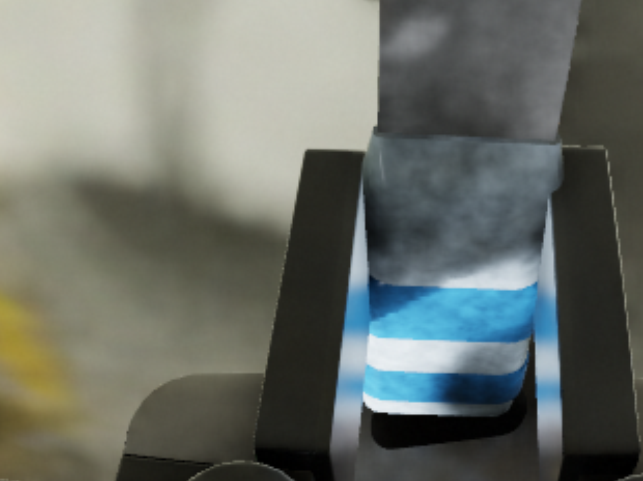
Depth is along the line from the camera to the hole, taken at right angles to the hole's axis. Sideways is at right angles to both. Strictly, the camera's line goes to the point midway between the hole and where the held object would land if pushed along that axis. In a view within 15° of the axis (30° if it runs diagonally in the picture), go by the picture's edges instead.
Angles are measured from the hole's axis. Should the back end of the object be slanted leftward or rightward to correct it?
It should be slanted leftward.

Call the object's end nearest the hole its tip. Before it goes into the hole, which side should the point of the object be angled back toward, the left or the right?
It should be angled back toward the right.

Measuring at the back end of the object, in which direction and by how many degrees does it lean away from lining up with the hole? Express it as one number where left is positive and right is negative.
-19°
